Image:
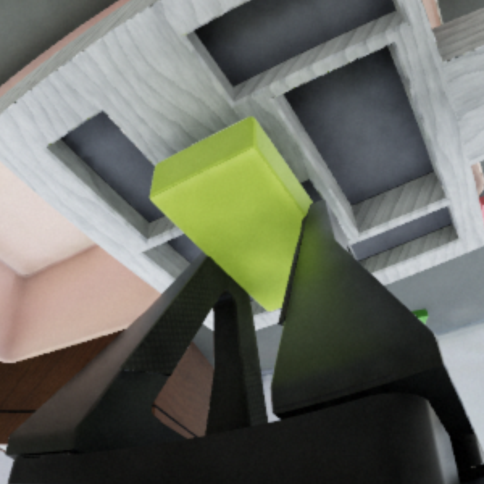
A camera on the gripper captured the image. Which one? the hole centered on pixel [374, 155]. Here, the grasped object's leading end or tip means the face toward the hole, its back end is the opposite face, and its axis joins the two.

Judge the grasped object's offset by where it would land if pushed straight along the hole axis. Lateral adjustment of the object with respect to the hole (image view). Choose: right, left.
Right
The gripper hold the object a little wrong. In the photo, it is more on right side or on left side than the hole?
Left side
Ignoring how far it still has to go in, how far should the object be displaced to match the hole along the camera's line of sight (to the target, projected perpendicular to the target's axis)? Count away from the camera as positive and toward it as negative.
-4.1 mm
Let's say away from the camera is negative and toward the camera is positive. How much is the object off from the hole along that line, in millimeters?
-4.1 mm
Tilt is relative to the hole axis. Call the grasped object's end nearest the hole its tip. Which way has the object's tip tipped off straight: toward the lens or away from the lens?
Away from the lens, by 2°.
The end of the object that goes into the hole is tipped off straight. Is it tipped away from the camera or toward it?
away
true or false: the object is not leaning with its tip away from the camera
false
